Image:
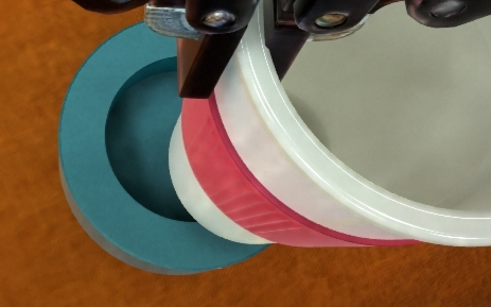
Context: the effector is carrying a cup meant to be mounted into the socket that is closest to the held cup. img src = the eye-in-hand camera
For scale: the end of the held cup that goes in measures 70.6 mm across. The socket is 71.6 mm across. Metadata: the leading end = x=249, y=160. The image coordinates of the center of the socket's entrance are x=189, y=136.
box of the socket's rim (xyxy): [105, 55, 272, 221]
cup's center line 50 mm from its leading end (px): x=286, y=134
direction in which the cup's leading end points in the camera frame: [-0.06, 0.24, 0.97]
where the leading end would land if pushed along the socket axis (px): x=248, y=162
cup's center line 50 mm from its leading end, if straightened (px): x=285, y=132
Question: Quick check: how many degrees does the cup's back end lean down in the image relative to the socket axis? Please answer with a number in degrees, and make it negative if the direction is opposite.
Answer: 1
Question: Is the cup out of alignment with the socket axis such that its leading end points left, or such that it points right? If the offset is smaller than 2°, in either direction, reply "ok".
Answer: ok
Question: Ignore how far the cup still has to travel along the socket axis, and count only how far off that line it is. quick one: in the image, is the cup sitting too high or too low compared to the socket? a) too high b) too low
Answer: b
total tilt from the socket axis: 1°
